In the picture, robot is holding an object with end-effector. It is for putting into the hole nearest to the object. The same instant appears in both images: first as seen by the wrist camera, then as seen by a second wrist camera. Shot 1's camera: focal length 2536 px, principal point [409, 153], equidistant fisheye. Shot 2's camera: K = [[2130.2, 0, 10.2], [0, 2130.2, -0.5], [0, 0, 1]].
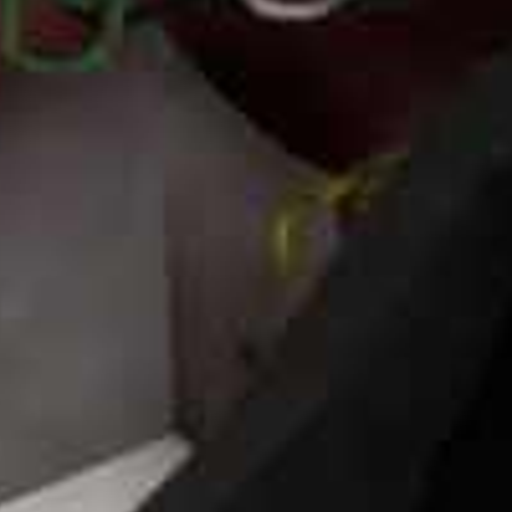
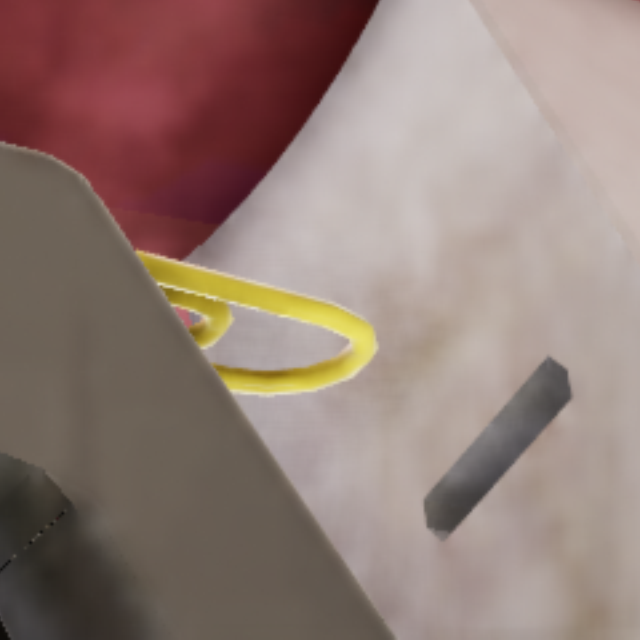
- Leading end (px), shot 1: [279, 270]
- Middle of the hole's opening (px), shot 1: [279, 379]
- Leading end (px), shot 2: [357, 368]
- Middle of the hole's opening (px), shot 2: [495, 450]
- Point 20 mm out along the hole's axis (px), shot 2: [62, 356]
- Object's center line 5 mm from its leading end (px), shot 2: [258, 343]
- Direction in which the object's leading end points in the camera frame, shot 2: [0.86, 0.27, 0.43]
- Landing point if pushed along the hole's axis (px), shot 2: [399, 377]
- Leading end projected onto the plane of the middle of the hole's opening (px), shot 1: [251, 282]

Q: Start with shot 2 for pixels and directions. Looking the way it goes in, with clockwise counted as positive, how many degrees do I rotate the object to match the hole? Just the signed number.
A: -23

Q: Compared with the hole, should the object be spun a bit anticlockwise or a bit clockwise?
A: anticlockwise

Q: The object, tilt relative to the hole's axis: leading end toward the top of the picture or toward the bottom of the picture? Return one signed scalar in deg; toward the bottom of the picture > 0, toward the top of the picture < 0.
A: +1

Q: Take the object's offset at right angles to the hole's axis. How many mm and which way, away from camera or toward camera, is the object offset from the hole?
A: 6.4 mm away from the camera.

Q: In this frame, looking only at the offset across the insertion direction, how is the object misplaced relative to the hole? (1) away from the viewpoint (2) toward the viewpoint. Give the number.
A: 1

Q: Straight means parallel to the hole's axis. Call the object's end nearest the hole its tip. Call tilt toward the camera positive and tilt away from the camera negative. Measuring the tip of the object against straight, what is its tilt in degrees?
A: +2°

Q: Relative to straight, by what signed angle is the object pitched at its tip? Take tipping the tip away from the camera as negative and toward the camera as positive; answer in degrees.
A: +2°
